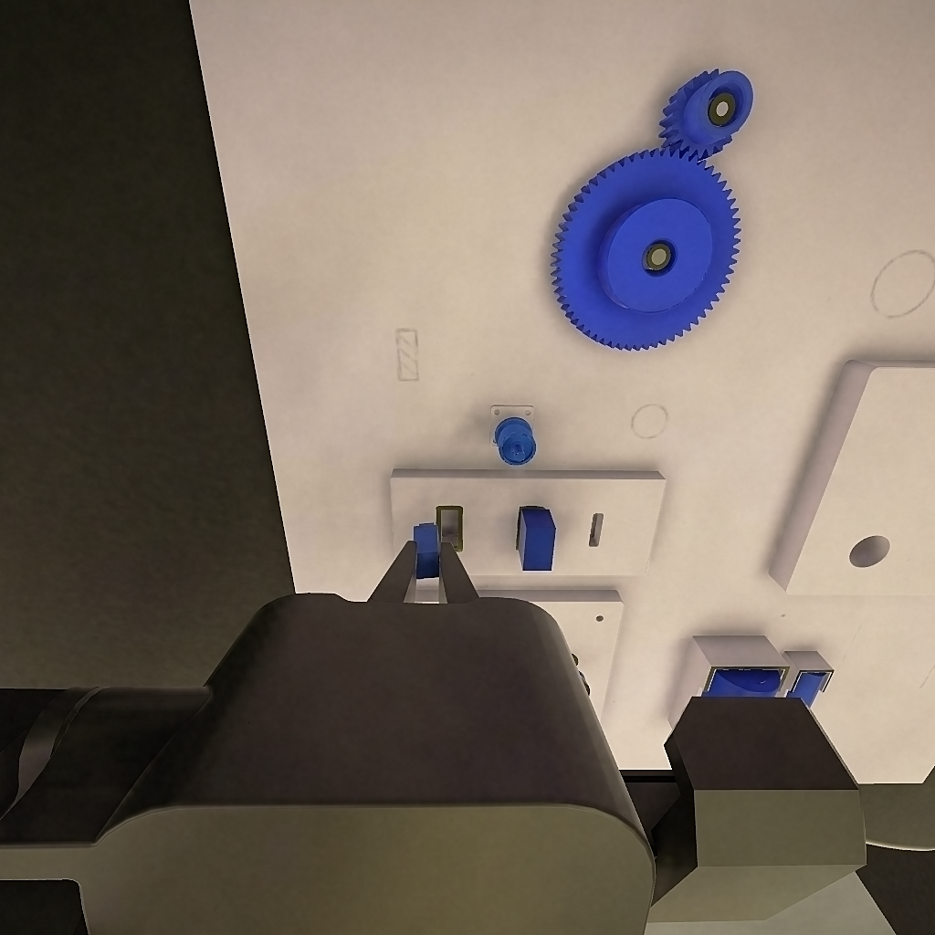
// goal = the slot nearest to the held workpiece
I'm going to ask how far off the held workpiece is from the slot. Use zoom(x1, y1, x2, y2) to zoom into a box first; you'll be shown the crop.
zoom(360, 470, 510, 620)
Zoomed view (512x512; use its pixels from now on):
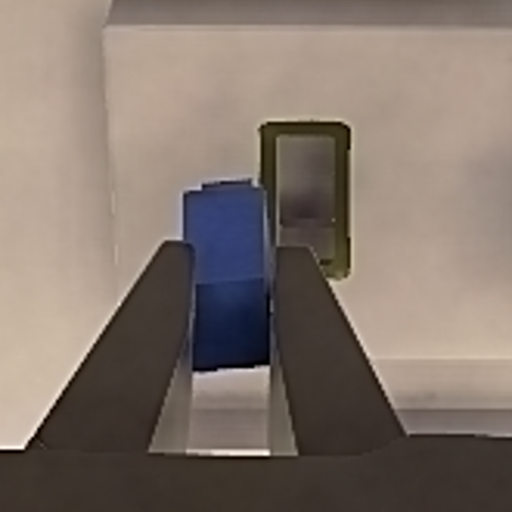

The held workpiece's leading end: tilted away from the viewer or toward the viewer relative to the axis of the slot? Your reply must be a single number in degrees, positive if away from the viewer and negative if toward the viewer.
17

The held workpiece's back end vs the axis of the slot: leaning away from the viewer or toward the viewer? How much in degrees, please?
17° toward

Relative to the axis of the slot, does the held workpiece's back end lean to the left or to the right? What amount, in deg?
1° right

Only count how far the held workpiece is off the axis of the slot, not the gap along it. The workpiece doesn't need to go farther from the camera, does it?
No, it doesn't.

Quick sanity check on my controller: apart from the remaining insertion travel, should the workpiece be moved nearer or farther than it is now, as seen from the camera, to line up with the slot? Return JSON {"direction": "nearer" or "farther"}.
{"direction": "nearer"}

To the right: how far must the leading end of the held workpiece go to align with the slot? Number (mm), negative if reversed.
8.5

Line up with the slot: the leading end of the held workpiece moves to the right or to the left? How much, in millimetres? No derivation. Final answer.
8.5 mm right

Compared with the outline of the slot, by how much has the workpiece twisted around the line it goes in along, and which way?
Anticlockwise, 6°.

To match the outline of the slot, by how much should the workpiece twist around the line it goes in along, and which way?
Clockwise, 6°.

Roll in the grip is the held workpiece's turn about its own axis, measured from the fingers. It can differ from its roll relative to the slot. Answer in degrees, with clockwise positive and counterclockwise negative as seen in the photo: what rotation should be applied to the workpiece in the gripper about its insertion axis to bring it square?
+8°

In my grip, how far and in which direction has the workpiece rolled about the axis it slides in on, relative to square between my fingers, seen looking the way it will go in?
8° counterclockwise
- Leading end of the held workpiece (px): [234, 251]
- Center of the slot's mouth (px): [305, 201]
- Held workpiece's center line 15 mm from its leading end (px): [231, 290]
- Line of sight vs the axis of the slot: 32°
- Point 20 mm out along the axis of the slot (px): [302, 294]
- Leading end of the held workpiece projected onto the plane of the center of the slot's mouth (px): [238, 212]
